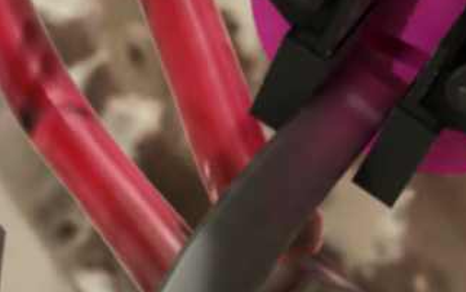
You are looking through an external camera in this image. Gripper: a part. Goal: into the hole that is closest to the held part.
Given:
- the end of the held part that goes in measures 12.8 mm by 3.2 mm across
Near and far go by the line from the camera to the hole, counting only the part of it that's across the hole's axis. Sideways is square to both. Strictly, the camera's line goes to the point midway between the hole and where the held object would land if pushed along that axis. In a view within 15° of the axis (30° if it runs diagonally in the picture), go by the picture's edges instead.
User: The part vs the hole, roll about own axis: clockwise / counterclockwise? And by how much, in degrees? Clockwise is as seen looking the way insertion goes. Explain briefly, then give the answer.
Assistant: Across its leading end, its midline runs from [341, 60] to [401, 100]
Matched to the hole, that would run from [338, 66] to [404, 94]
So it's rolled about 14° clockwise
So: 14° clockwise
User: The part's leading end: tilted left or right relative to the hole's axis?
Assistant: Left
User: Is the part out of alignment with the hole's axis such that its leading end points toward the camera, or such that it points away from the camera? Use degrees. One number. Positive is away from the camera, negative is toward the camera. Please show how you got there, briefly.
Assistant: If it were straight, the part would be seen about 48° from end-on
It's seen about 40° from end-on
Its back end leans 48 - 40 = 8° toward the camera, so its leading end points away from the camera
So: 8
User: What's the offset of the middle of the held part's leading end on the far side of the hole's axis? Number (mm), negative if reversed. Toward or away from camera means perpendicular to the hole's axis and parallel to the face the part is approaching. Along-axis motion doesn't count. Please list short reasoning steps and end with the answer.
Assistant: Leading end at [371, 80], hole at [392, 47]
Gap along the axis ≈ 5.5 mm
Pushed straight in, it lands at [385, 61]
Its miss has a component of 15.9 px away from the camera
Scale that way ≈ 4.1 px/mm
Offset = 15.9 / 4.1 = 3.9 mm
So: 3.9
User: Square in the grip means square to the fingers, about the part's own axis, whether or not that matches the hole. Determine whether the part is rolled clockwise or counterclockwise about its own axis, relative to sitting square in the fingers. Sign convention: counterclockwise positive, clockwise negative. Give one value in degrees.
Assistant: -4
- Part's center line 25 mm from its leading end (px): [313, 170]
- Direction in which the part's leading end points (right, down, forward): [0.36, -0.48, 0.80]
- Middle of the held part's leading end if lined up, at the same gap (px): [378, 66]
